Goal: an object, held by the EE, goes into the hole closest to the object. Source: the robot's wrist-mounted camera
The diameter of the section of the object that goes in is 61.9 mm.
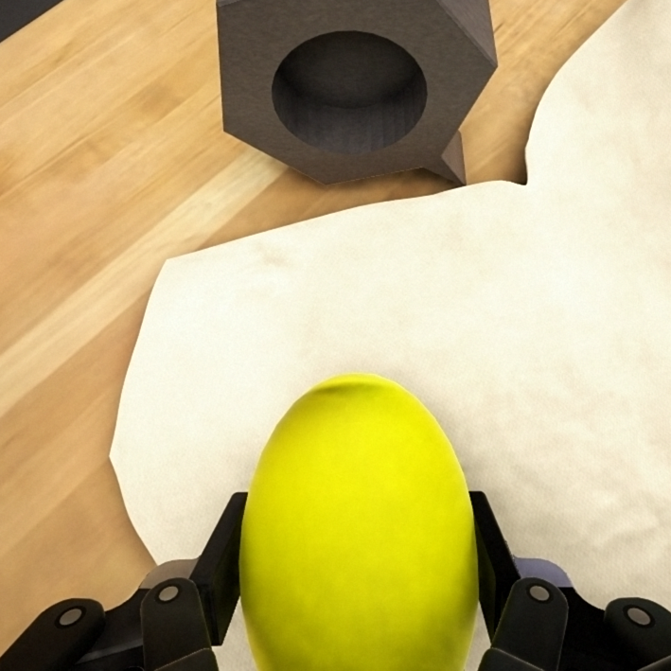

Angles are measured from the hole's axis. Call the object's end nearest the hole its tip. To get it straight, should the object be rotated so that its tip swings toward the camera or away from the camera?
Away from the camera
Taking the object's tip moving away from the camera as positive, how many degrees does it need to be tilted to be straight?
6°
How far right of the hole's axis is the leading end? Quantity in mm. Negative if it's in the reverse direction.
0
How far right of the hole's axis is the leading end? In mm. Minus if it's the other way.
0
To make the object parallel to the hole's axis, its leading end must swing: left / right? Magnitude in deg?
0 deg
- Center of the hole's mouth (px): (349, 102)
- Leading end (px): (354, 372)
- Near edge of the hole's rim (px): (348, 30)
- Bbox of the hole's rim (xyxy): [271, 30, 427, 154]
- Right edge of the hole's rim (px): (426, 102)
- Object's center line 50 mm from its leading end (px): (359, 532)
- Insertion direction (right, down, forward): [-0.03, -0.96, 0.29]
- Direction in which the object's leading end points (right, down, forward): [-0.03, -0.98, 0.20]
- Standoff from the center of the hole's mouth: 112 mm
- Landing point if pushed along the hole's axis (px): (349, 102)
